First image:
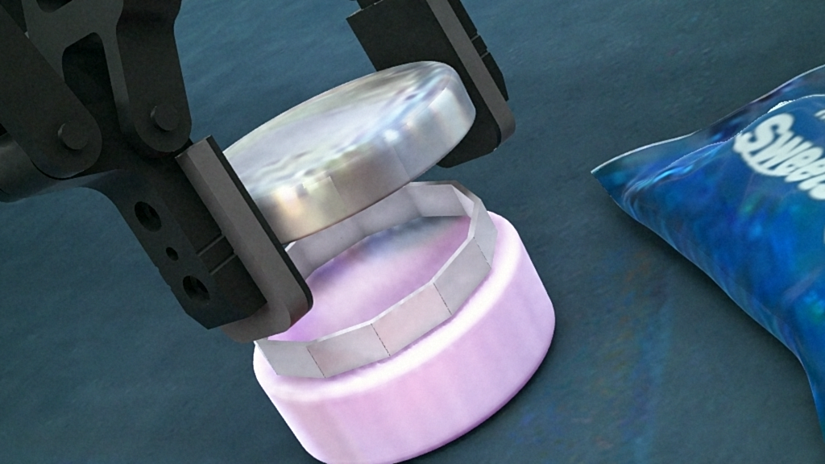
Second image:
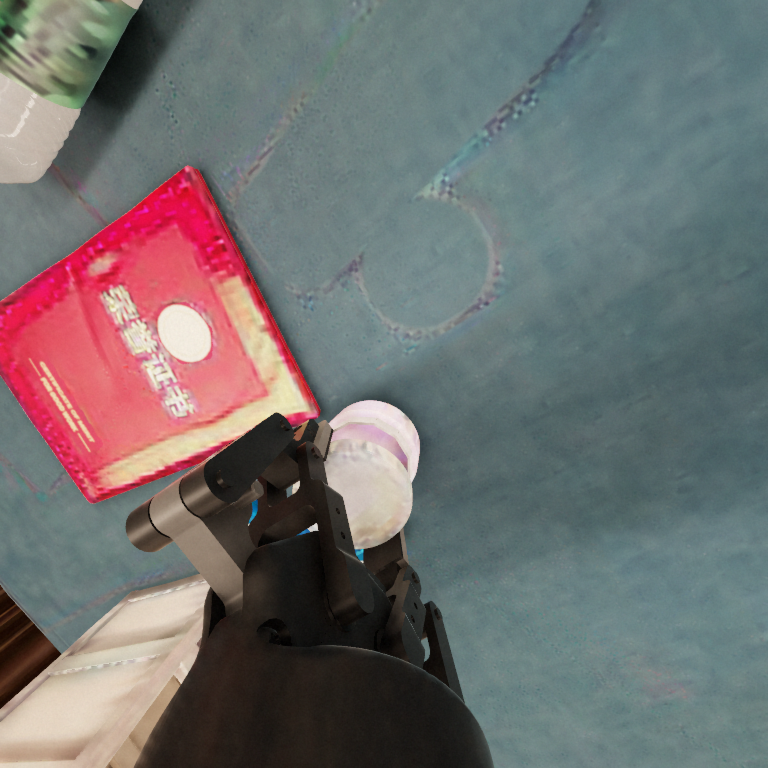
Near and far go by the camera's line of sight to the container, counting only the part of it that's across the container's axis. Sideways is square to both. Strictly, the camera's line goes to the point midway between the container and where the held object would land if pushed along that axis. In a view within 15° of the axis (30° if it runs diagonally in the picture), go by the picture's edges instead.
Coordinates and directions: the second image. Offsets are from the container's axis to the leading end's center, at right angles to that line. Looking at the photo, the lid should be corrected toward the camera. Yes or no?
Yes

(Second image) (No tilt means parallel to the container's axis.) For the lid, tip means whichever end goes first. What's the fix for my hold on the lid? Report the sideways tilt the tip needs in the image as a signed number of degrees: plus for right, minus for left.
9°

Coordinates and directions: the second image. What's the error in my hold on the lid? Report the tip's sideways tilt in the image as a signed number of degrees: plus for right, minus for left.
-9°
